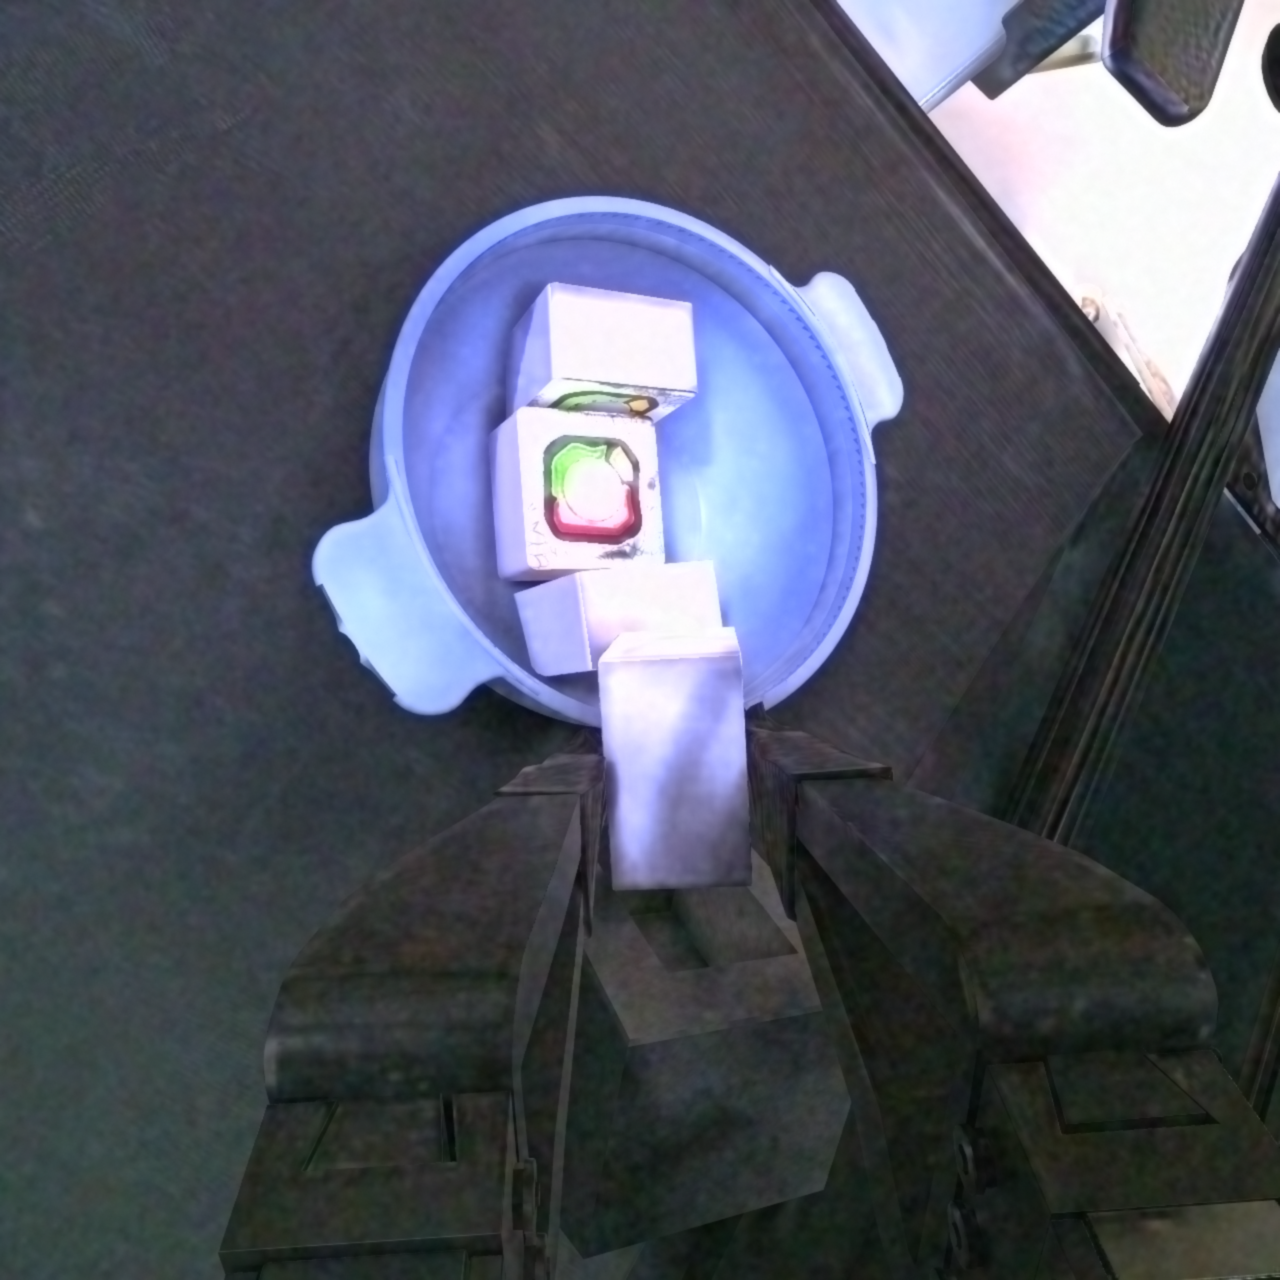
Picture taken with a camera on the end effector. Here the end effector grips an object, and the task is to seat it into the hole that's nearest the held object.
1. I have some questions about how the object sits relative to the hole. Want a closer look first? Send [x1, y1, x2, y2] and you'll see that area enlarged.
[340, 510, 910, 1080]
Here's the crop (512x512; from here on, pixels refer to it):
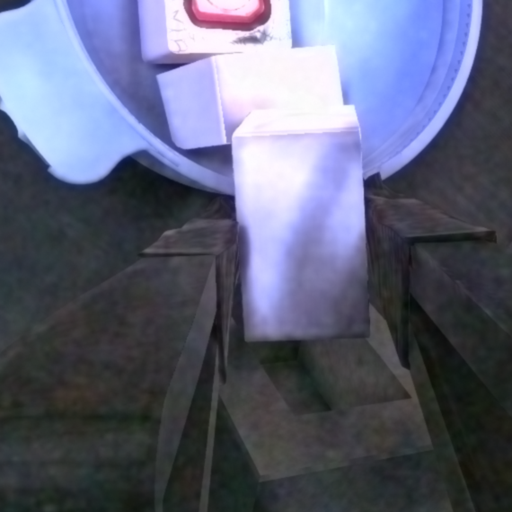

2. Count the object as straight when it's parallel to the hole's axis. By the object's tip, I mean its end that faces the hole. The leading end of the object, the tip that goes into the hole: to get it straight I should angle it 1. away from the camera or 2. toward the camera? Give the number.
1

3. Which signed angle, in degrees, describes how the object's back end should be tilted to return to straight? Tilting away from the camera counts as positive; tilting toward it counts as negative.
-10.1°

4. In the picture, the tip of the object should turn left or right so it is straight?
left

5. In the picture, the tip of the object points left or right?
right

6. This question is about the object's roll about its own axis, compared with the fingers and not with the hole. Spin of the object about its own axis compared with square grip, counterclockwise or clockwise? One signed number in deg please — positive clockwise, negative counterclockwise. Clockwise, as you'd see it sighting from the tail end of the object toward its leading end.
5.9

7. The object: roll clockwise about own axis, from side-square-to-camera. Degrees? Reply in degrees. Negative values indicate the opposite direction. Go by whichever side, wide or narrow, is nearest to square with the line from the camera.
2.5

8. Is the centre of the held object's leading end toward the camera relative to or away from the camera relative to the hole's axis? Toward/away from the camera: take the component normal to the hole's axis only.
away

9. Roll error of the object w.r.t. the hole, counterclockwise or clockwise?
clockwise

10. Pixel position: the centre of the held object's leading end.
(310, 304)

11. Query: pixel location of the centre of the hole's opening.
(305, 337)

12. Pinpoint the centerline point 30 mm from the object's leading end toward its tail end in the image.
(301, 153)

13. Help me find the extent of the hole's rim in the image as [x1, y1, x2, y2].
[212, 277, 414, 416]

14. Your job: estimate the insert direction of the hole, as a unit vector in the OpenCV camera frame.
[-0.17, 0.93, 0.32]

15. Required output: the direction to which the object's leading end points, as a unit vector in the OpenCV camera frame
[0.06, 0.99, 0.12]

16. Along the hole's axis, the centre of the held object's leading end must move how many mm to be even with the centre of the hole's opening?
6.4 mm

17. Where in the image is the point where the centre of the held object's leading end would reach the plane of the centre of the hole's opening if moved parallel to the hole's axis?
(304, 332)
